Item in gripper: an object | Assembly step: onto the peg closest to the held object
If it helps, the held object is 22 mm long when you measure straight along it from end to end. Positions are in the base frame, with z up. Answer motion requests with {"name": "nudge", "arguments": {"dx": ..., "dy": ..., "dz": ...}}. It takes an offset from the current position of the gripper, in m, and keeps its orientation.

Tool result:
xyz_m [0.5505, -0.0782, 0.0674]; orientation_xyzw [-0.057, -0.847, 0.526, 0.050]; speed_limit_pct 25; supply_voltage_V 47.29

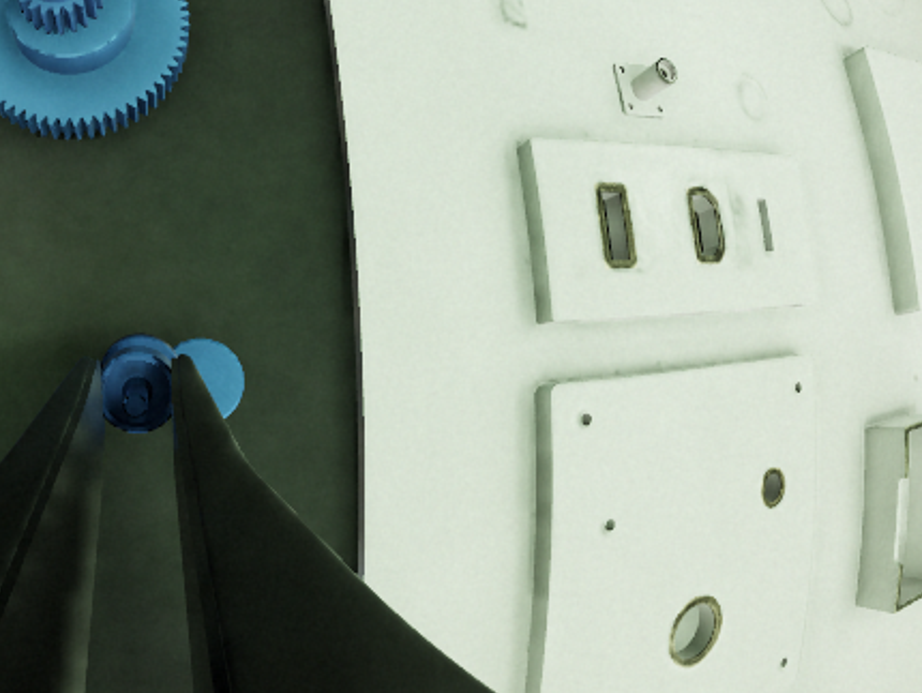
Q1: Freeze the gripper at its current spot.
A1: {"name": "nudge", "arguments": {"dx": 0.0000, "dy": 0.0000, "dz": 0.0000}}
